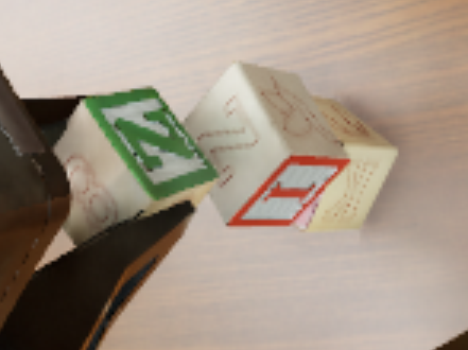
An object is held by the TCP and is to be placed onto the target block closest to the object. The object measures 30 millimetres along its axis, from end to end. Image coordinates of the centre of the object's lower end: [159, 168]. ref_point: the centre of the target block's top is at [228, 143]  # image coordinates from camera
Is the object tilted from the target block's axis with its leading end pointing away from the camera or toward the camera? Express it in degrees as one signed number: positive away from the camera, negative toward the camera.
7
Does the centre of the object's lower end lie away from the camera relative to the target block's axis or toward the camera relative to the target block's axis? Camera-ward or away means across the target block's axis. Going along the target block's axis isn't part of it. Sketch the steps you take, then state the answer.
Leading end at [159, 168], target block at [228, 143]
Gap along the axis ≈ 6.1 mm
Pushed straight on, it lands at [174, 169]
Its miss has a component of 53.2 px away from the camera
Scale that way ≈ 2.67 px/mm
Offset = 53.2 / 2.67 = 19.9 mm
Answer: away
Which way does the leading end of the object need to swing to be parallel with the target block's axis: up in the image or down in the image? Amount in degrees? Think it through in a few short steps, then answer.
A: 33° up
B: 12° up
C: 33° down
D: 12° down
Leading end at [159, 168]
30 mm back along its center line: [88, 190]
If it were straight, that would be at [77, 161]
The difference has a component of 27.1 px down in the image
At about 4.36 px/mm, that's 27.1 / 4.36 = 6.2 mm
Its rear end leans asin(6.2 / 30) = 12° that way, so its leading end points up in the image
Answer: D
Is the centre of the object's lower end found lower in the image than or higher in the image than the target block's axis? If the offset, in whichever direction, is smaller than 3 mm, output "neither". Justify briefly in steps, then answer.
Leading end at [159, 168], target block at [228, 143]
Gap along the axis ≈ 6.1 mm
Pushed straight on, it lands at [174, 169]
Its miss has a component of 30.0 px down in the image
Scale that way ≈ 3.93 px/mm
Offset = 30.0 / 3.93 = 7.6 mm
Answer: lower
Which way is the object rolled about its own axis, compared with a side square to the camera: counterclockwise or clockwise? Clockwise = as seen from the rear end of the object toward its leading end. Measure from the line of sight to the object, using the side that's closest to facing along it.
counterclockwise
